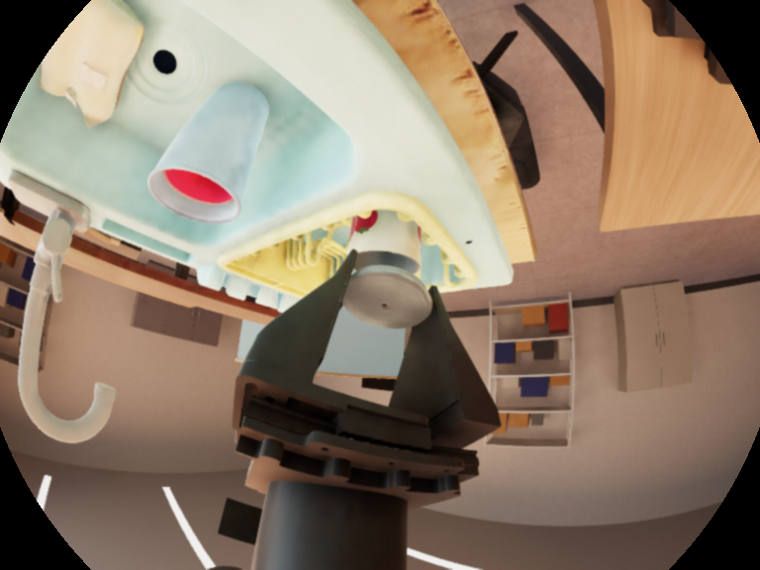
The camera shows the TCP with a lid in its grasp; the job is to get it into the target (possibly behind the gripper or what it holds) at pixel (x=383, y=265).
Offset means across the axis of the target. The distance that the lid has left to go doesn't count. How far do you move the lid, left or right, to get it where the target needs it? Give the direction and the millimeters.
3.5 mm left
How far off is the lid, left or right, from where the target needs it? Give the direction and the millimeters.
3.5 mm right
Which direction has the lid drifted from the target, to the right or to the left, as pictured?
It has drifted to the right.
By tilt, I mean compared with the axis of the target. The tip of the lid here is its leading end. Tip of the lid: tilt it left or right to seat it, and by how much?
Left by 6°
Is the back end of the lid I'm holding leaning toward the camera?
Yes.
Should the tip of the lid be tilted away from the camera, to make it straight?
No
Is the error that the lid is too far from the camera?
No
